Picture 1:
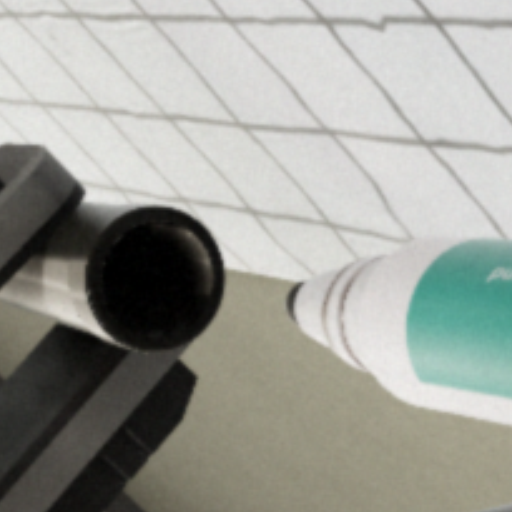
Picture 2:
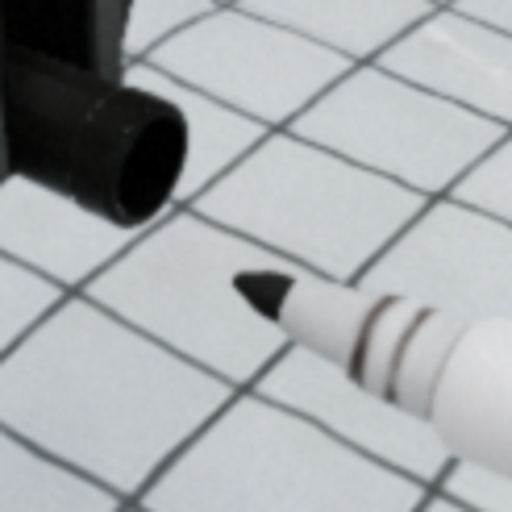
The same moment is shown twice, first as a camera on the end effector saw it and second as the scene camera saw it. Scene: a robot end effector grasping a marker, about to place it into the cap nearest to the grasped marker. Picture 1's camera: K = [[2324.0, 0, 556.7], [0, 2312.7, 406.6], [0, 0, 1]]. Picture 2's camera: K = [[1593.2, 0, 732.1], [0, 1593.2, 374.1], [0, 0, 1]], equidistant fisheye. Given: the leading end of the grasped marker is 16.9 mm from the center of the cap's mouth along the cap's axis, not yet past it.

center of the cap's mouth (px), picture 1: (158, 280)
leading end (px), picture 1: (290, 302)
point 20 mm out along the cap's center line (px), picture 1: (233, 295)
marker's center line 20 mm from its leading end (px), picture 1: (378, 313)
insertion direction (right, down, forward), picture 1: [-0.52, -0.12, 0.84]
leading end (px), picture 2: (235, 278)
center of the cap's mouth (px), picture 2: (151, 167)
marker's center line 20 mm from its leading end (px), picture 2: (386, 345)
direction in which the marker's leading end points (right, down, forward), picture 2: [-0.92, -0.38, 0.12]
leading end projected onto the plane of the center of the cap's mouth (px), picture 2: (120, 226)
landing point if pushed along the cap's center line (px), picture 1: (225, 289)

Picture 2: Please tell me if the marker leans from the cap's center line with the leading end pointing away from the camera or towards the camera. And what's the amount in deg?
2° towards

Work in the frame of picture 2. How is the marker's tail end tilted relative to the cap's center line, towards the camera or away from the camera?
away

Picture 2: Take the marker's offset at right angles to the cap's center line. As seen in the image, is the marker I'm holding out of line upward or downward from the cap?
downward

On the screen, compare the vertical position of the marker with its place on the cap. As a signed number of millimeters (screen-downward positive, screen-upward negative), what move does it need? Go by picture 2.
-7.8 mm

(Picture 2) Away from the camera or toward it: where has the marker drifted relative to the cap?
Toward it

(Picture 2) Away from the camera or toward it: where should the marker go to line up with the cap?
Away from it

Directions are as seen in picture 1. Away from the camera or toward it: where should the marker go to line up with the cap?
Toward it
